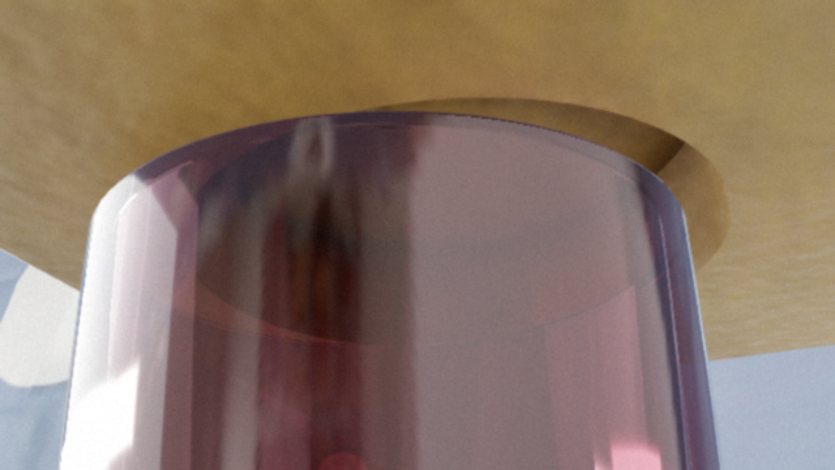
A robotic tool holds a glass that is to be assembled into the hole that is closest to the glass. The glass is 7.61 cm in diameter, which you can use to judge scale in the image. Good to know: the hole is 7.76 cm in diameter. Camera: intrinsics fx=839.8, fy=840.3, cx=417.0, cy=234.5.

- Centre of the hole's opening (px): (454, 257)
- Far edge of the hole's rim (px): (451, 347)
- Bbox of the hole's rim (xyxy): [180, 98, 732, 347]
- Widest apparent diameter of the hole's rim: 553 px
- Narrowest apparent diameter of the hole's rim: 249 px
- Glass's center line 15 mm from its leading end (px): (392, 375)
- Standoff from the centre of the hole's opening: 5 mm
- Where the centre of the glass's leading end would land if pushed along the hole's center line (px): (390, 231)
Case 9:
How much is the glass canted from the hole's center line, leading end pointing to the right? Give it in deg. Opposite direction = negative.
1
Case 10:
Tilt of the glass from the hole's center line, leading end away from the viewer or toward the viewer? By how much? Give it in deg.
3 degrees toward
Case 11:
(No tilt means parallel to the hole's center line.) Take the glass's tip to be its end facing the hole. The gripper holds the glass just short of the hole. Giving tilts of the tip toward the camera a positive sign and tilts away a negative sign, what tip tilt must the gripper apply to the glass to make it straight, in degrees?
-3°
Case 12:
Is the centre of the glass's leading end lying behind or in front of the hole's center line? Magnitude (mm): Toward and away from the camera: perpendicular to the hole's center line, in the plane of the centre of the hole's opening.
9 mm in front
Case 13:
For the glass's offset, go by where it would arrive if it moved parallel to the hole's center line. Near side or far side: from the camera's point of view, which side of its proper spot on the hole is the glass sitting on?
Near side
